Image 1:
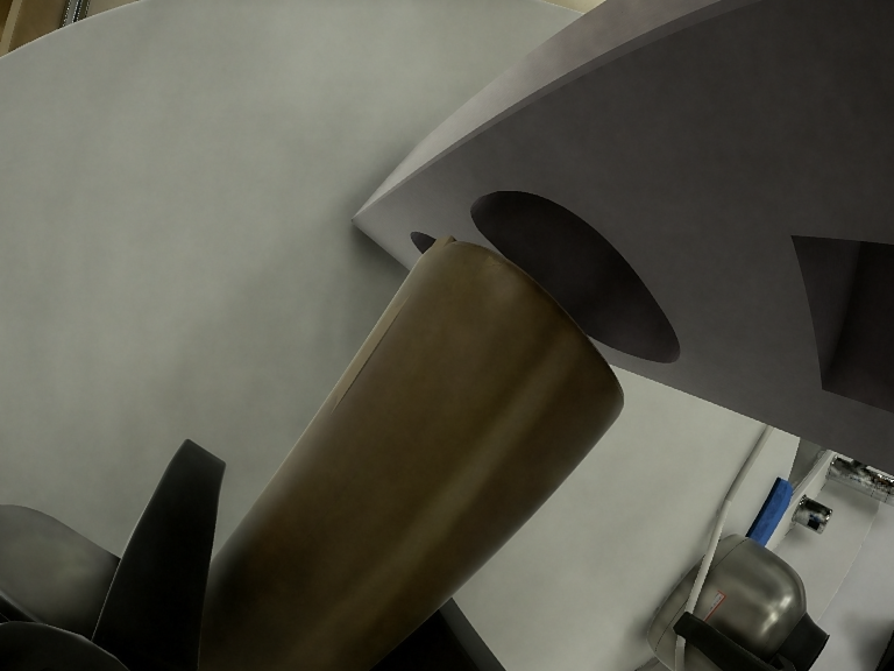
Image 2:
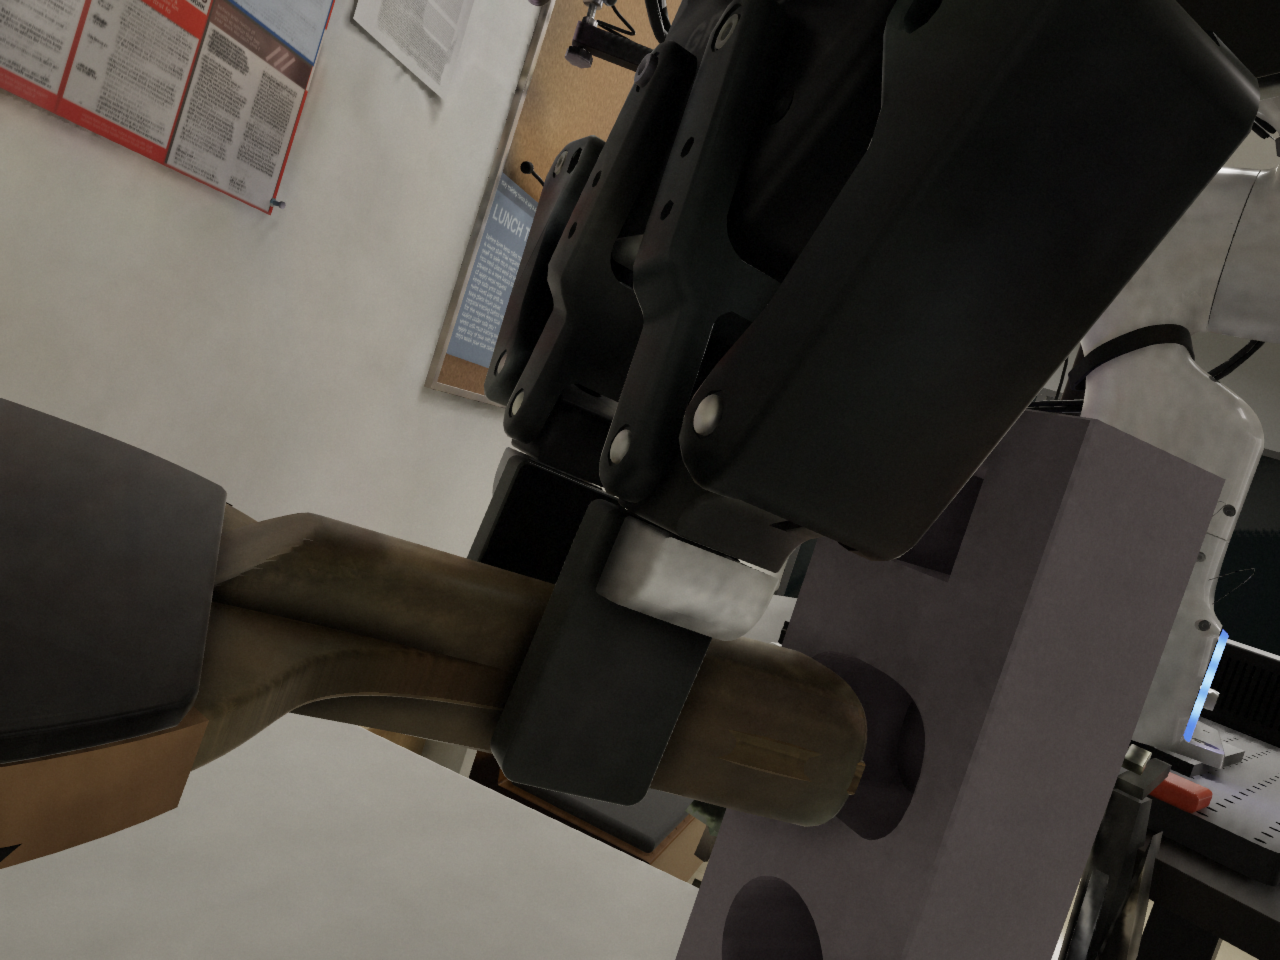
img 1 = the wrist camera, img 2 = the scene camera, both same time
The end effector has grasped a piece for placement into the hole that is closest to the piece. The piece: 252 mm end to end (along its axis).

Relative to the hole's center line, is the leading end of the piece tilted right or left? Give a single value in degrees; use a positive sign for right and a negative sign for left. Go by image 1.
1
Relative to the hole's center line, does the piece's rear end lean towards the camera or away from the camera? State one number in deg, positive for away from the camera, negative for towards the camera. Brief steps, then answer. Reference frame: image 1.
If it were straight, the piece would be seen about 78° from end-on
It's seen about 73° from end-on
Its rear end leans 78 - 73 = 5° towards the camera, so its leading end points away from the camera
Answer: -5
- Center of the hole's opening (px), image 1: (575, 285)
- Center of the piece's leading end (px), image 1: (531, 324)
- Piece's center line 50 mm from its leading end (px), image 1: (305, 594)
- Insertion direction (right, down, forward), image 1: [0.60, -0.79, 0.07]
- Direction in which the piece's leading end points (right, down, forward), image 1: [0.63, -0.77, 0.14]
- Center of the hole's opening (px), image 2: (845, 739)
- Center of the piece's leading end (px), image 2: (804, 735)
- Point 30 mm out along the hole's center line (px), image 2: (711, 720)
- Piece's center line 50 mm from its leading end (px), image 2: (552, 674)
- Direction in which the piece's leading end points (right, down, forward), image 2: [0.85, 0.31, 0.42]
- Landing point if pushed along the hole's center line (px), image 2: (838, 740)
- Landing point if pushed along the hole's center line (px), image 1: (564, 277)
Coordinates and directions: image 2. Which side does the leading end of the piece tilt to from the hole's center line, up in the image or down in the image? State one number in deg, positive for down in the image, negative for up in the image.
4
